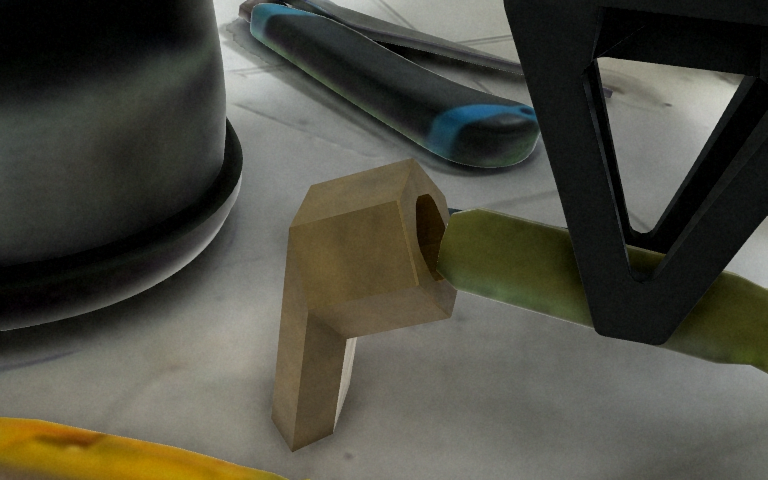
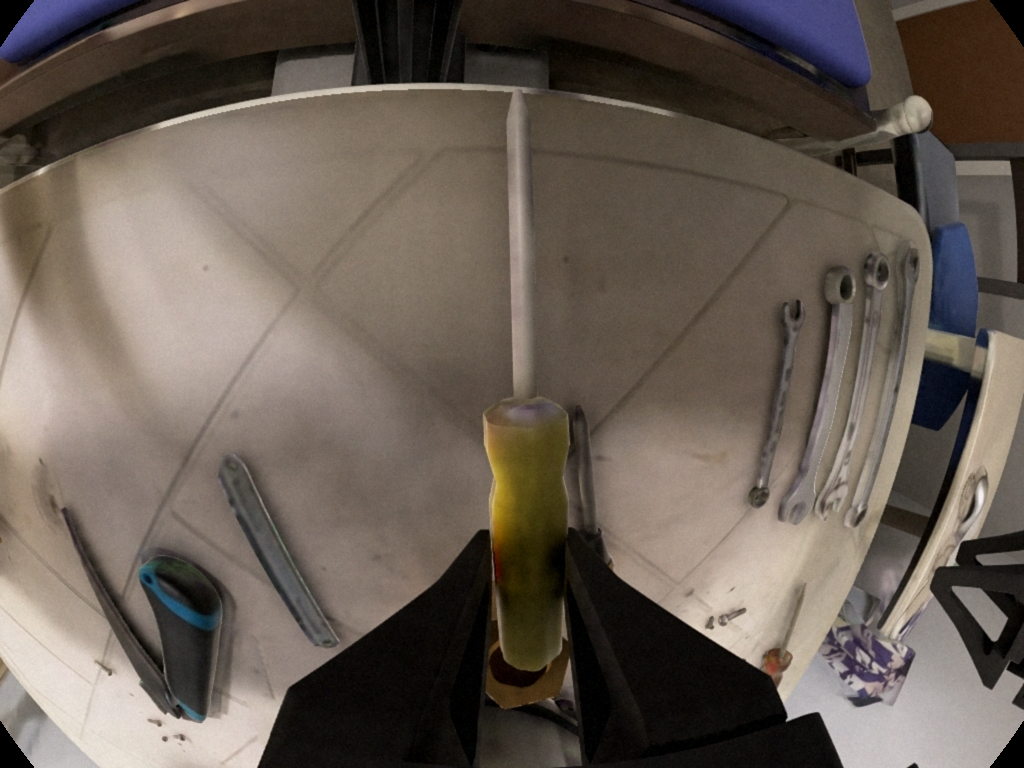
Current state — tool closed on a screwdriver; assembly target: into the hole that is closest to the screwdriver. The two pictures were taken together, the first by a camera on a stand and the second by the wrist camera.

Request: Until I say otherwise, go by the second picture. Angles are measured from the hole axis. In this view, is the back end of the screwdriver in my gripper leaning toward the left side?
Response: Yes

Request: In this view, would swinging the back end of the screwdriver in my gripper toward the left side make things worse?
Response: Yes
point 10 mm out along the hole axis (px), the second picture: [520, 655]
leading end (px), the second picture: [531, 657]
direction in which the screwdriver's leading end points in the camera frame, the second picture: [0.03, 0.97, 0.26]
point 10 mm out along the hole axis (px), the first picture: [474, 227]
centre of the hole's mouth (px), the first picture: [433, 237]
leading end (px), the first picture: [441, 240]
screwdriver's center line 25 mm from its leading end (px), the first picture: [550, 270]
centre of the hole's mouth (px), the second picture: [519, 659]
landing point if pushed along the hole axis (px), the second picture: [530, 658]

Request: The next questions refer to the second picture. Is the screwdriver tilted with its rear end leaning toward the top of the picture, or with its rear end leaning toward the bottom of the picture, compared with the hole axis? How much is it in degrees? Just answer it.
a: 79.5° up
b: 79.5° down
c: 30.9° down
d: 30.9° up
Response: d

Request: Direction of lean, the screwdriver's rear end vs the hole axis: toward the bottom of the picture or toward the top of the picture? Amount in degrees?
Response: 30.9° up

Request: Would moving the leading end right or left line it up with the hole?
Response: left

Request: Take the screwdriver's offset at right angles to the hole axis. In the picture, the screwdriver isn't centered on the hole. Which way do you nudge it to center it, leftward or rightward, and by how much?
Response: Leftward, 3.7 mm
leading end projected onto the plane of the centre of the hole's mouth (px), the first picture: [429, 243]
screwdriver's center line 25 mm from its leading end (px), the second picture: [530, 607]
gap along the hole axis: 2.9 mm

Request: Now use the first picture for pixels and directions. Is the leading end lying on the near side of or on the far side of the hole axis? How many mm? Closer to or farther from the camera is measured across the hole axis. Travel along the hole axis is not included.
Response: 3.5 mm to the near side

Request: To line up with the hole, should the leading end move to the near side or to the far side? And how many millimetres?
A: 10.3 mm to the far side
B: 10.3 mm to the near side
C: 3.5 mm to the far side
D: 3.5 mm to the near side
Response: C
